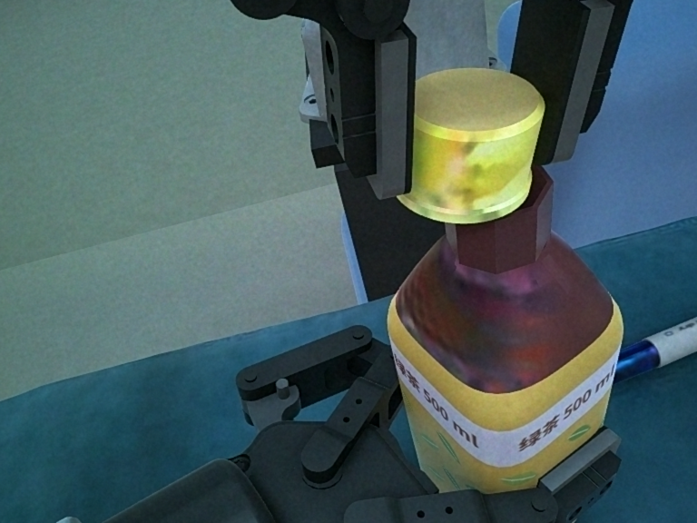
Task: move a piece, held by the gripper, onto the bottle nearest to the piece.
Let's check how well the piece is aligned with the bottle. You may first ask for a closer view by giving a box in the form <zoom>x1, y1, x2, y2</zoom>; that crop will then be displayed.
<zoom>340, 0, 660, 320</zoom>
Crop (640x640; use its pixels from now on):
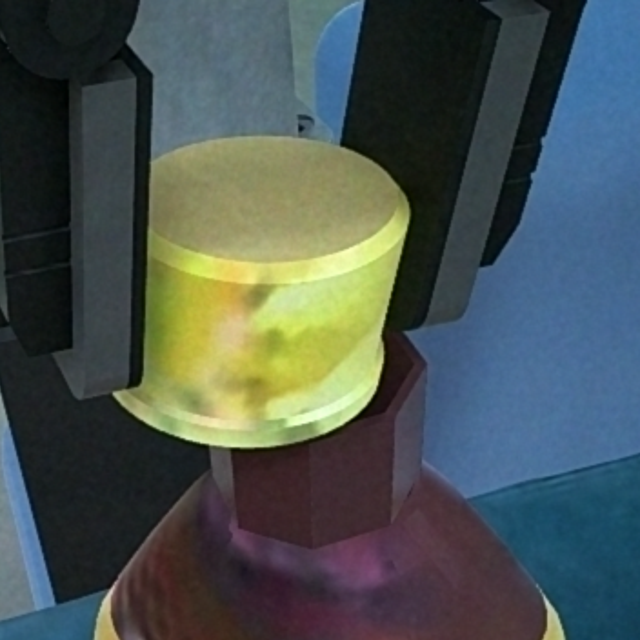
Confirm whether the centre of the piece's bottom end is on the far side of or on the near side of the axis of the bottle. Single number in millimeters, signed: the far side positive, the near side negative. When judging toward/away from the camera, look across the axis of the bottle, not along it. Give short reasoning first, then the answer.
Lower end at x=238, y=363, bottle at x=310, y=366
Gap along the axis ≈ 6.4 mm
Pushed straight on, it lands at x=241, y=402
Its miss has a component of 31.2 px to the near side
Scale that way ≈ 5.25 px/mm
Offset = 31.2 / 5.25 = 5.9 mm
Final answer: -5.9
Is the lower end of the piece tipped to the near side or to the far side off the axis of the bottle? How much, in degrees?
Near side, 4°
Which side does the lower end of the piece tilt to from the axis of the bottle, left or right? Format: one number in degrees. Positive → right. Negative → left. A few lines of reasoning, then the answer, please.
Lower end at x=238, y=363
20 mm back along its center line: x=255, y=216
If it were straight, that would be at x=228, y=223
The difference has a component of 27.6 px right
At about 9.28 px/mm, that's 27.6 / 9.28 = 3.0 mm
Its rear end leans asin(3.0 / 20) = 9° that way, so its lower end points left
Final answer: -9
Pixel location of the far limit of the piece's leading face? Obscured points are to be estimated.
x=236, y=287
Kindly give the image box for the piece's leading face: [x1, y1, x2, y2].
[101, 288, 378, 450]
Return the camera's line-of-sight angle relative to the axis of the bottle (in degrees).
50°
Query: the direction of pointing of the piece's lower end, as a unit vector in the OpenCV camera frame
[0.03, 0.72, 0.70]
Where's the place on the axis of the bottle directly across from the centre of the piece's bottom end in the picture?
x=310, y=326
